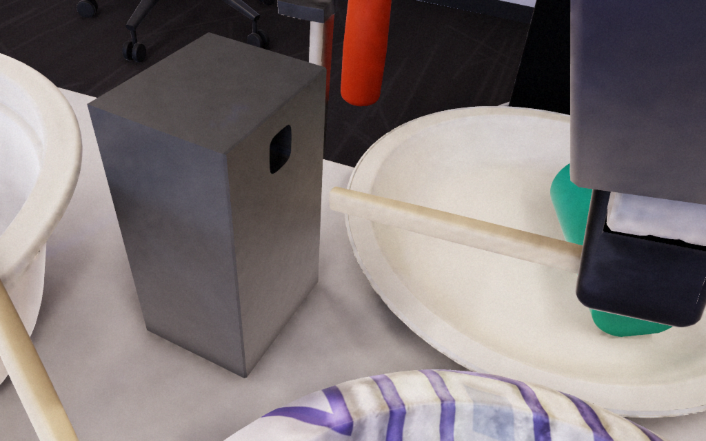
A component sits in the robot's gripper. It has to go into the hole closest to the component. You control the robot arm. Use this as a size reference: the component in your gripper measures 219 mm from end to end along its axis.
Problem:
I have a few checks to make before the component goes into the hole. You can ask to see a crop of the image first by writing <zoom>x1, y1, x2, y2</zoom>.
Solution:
<zoom>180, 30, 450, 300</zoom>
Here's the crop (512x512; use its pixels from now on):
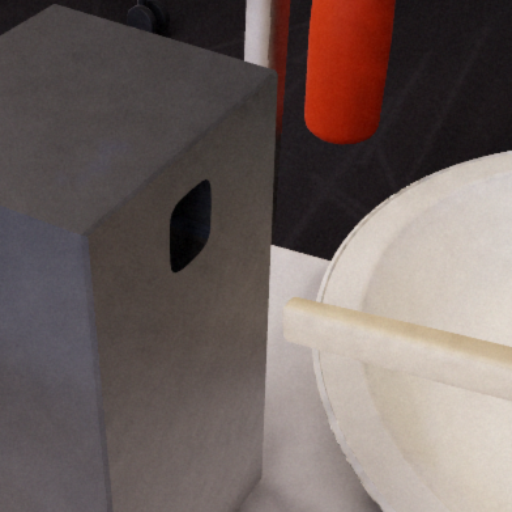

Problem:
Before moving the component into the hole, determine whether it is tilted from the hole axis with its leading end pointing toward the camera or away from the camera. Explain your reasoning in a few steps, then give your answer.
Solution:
If it were straight, the component would be seen about 70° from end-on
It's seen about 68° from end-on
Its tail end leans 70 - 68 = 2° toward the camera, so its leading end points away from the camera
So: away

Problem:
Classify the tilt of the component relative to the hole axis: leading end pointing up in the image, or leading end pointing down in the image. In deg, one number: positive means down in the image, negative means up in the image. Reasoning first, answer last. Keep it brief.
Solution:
Leading end at (287, 318)
20 mm back along its center line: (446, 358)
If it were straight, that would be at (442, 375)
The difference has a component of 17.9 px up in the image
At about 8.8 px/mm, that's 17.9 / 8.8 = 2.0 mm
Its tail end leans asin(2.0 / 20) = 6° that way, so its leading end points down in the image
So: 6

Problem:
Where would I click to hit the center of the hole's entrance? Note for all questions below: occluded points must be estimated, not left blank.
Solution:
(190, 226)

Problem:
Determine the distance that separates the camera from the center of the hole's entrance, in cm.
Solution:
14.2 cm

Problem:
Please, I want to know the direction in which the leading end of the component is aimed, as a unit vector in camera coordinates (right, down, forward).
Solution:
[-0.91, -0.24, 0.33]

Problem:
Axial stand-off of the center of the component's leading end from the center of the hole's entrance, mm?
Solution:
16.3 mm

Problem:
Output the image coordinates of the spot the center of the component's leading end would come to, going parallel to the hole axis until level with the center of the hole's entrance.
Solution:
(170, 274)
